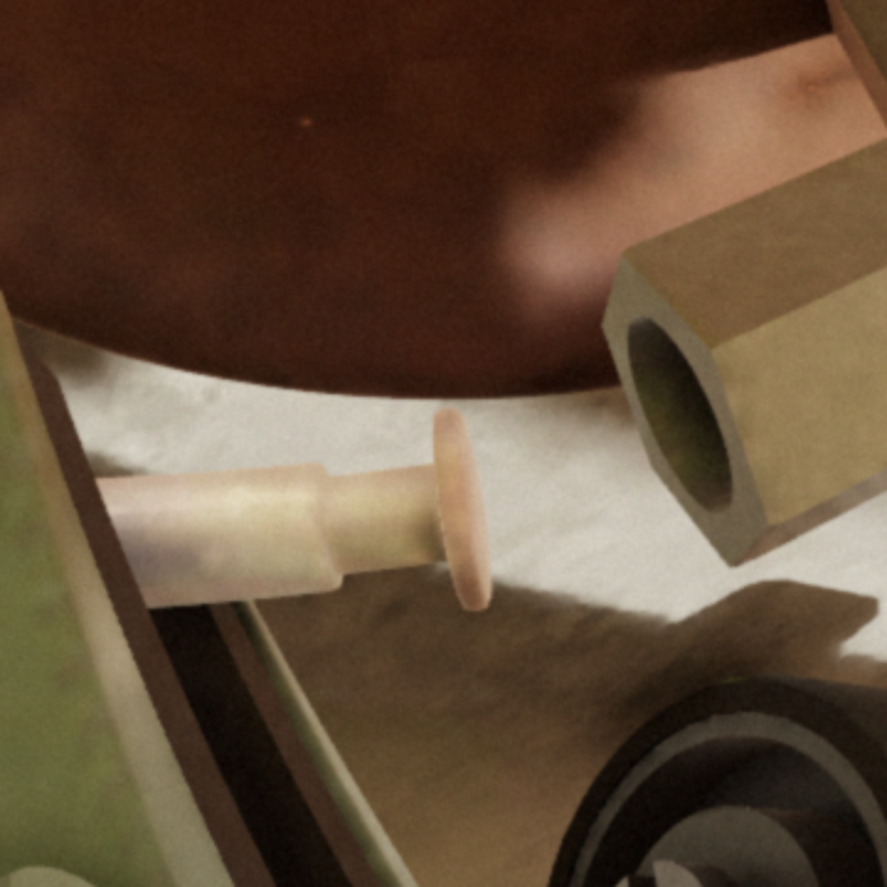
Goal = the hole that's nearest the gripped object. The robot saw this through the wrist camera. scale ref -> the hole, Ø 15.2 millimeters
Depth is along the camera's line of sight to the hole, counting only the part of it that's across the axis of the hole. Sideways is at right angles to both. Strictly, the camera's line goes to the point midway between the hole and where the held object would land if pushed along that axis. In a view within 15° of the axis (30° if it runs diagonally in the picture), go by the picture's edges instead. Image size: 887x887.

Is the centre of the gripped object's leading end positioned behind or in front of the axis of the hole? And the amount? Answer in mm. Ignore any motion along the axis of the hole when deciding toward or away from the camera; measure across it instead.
In front, 2 mm

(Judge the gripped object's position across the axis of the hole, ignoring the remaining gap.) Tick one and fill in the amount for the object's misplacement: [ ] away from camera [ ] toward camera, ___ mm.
Toward camera, 2 mm

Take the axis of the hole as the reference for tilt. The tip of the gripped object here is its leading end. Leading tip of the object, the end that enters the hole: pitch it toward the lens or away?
Away

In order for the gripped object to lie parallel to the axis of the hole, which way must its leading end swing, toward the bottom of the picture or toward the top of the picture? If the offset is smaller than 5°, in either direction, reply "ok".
Up

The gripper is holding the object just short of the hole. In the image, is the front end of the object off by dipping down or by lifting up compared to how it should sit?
down

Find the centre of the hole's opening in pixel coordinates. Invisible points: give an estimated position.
(677, 416)

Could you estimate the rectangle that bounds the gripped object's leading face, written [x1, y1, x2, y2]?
[464, 405, 498, 607]

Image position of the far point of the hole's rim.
(650, 428)

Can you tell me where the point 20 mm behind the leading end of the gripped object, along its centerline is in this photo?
(183, 539)

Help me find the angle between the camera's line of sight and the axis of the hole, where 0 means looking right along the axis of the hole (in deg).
73°

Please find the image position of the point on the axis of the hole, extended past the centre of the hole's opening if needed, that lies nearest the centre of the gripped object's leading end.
(475, 500)

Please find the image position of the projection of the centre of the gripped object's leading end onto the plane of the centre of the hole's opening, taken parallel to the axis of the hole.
(689, 419)

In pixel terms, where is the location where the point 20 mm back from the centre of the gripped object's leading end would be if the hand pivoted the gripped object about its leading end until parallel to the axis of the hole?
(186, 609)

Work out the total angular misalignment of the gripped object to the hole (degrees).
18°
